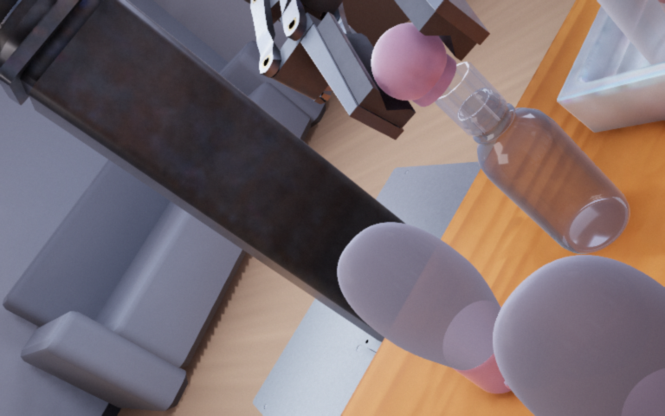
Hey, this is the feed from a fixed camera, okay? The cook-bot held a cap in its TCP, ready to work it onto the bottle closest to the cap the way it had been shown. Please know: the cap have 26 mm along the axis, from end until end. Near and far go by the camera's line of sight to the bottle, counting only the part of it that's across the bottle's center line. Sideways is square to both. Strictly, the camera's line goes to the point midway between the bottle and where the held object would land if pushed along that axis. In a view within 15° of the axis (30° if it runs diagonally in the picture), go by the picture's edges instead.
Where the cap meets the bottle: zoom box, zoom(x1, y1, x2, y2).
zoom(330, 0, 500, 170)
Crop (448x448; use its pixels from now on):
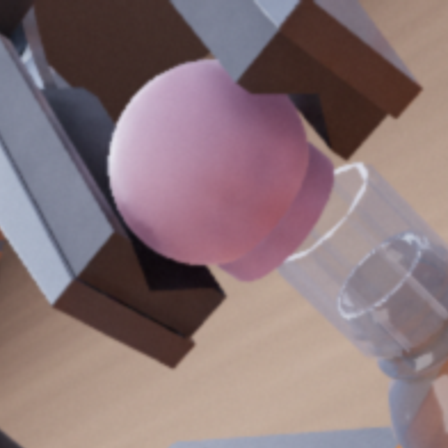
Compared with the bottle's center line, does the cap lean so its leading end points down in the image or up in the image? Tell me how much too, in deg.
Up, 7°
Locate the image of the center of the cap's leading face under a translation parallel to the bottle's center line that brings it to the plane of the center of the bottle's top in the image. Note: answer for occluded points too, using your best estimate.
[306, 243]
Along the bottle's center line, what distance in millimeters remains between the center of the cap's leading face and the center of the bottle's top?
4.9 mm
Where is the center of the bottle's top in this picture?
[318, 212]
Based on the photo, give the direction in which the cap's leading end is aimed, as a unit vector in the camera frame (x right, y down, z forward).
[0.80, 0.46, 0.39]
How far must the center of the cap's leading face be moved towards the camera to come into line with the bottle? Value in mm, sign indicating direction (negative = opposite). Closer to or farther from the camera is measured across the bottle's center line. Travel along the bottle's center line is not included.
-4.7
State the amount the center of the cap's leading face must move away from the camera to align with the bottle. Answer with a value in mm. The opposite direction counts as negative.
+4.7
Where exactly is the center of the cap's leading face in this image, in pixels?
[282, 219]
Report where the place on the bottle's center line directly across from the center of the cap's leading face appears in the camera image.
[294, 188]
